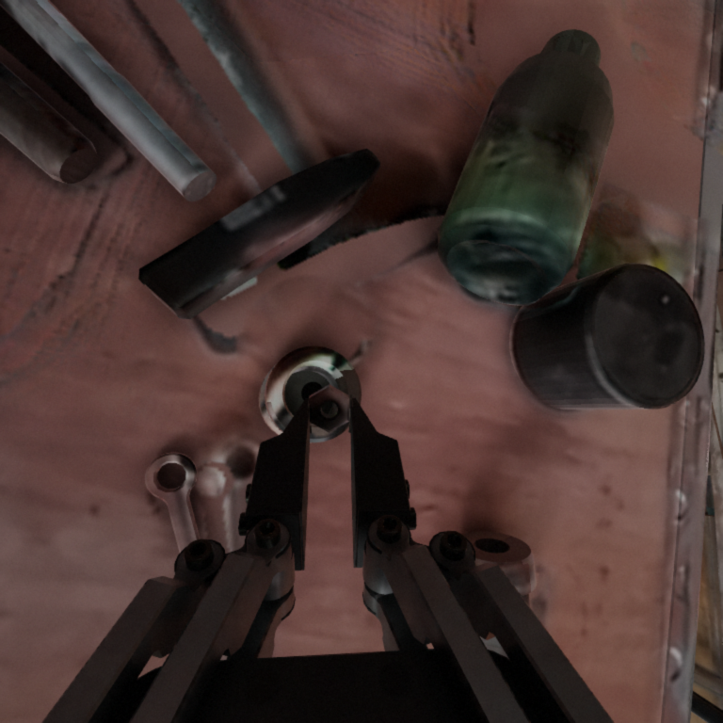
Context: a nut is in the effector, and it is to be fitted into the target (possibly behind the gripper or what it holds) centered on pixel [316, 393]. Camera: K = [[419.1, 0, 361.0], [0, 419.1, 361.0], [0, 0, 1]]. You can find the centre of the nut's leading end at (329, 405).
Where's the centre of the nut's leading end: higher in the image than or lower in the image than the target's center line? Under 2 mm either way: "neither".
Lower
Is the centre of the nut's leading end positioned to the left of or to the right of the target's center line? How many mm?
2.8 mm right
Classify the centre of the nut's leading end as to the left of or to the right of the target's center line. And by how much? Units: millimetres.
2.8 mm right
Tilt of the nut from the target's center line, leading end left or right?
Right
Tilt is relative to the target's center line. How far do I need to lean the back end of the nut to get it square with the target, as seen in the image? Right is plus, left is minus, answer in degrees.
12°
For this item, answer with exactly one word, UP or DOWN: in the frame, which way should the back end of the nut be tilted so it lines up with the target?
UP
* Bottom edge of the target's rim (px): (315, 426)
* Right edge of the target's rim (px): (347, 393)
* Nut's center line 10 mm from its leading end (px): (329, 410)
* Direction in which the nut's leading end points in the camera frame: [-0.07, -0.03, 1.00]
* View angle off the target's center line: 11°
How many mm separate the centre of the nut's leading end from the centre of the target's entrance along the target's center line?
Hard to tell from nearly end-on: probably 8 to 25 mm. A side view would settle it.
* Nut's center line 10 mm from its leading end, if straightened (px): (335, 405)
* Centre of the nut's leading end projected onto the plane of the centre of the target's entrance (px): (323, 406)
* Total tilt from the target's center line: 15°
